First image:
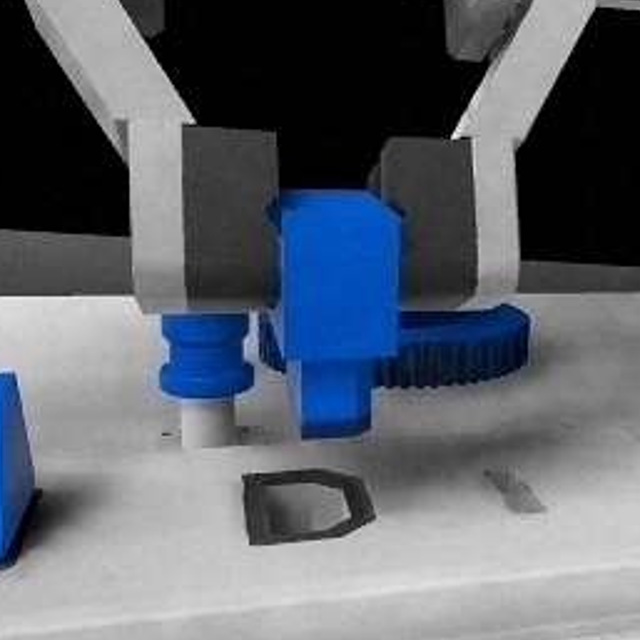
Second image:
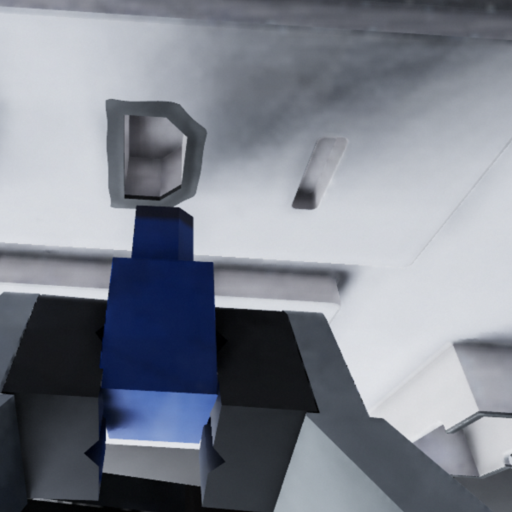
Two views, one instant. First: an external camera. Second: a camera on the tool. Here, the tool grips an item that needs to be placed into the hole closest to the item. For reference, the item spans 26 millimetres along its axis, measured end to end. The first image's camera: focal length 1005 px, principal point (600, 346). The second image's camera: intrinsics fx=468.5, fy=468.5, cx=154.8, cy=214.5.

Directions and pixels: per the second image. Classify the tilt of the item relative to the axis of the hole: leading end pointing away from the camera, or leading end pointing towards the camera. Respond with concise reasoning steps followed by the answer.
If it were straight, the item would be seen about 52° from end-on
It's seen about 55° from end-on
Its back end leans 55 - 52 = 3° away from the camera, so its leading end points towards the camera
Final answer: towards

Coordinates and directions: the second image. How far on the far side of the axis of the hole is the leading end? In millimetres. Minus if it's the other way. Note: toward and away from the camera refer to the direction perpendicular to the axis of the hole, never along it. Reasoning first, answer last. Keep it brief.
The second image: leading end at (163, 240), hole at (154, 162)
The first image: leading end at (328, 414), hole at (307, 502)
Let g be the gap along the axis, d the offset away from the second image's camera, and s the offset to the right in the second image
s ≈ 2.1 mm
In the second image it looks 11.7 mm out along the axis: 0.68 g + 0.73 d - 0.01 s = 11.7
In the first image it looks 10.6 mm out along the axis: 0.93 g - 0.37 d + 0.04 s = 10.6
Solving: g = 12.9 mm, d = 4.0 mm
Final answer: 4.0
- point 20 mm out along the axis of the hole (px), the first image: (306, 350)
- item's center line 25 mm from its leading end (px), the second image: (155, 411)
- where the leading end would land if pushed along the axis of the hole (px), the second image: (165, 180)
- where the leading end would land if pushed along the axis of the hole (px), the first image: (328, 513)

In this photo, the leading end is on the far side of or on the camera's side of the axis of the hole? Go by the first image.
camera's side

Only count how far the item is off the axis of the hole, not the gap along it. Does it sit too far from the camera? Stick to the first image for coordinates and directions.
No.
